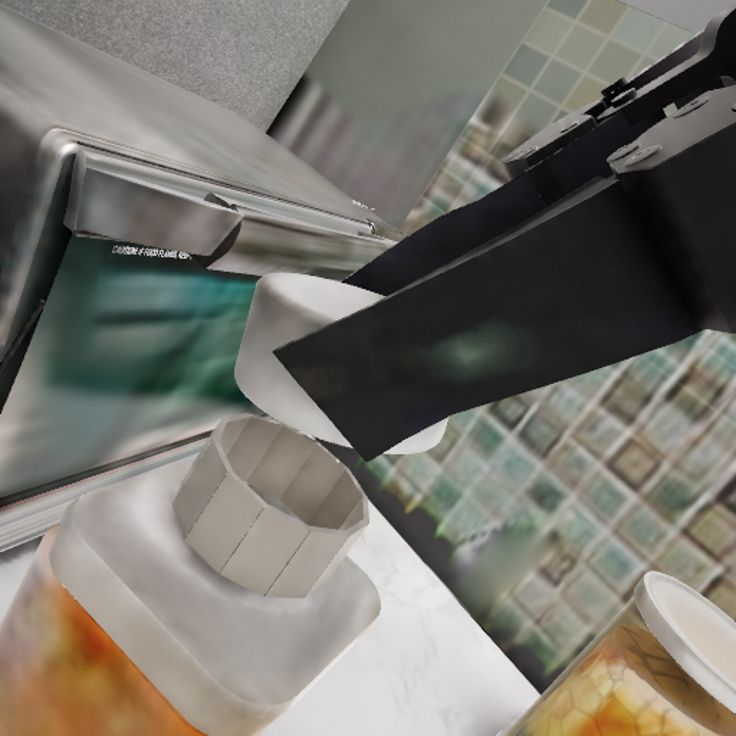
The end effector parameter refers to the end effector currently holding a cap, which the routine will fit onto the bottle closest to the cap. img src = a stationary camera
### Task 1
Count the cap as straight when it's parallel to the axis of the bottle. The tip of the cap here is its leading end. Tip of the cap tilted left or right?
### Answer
Right
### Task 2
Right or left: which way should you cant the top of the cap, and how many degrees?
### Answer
Right, 15.0 degrees
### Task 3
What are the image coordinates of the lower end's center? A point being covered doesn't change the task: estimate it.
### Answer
(338, 405)
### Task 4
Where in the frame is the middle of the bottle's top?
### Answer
(294, 470)
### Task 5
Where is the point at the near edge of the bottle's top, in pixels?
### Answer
(268, 509)
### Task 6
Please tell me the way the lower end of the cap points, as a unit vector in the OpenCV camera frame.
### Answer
[-0.31, 0.91, 0.27]
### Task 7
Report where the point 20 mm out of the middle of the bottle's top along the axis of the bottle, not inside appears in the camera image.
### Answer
(346, 394)
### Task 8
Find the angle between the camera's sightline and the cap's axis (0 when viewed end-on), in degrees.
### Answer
70.8
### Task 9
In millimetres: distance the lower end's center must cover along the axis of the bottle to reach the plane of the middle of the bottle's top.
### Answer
17.0 mm
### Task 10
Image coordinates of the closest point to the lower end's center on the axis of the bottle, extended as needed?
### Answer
(338, 405)
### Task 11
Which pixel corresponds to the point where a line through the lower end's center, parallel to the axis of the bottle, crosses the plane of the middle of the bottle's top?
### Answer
(294, 470)
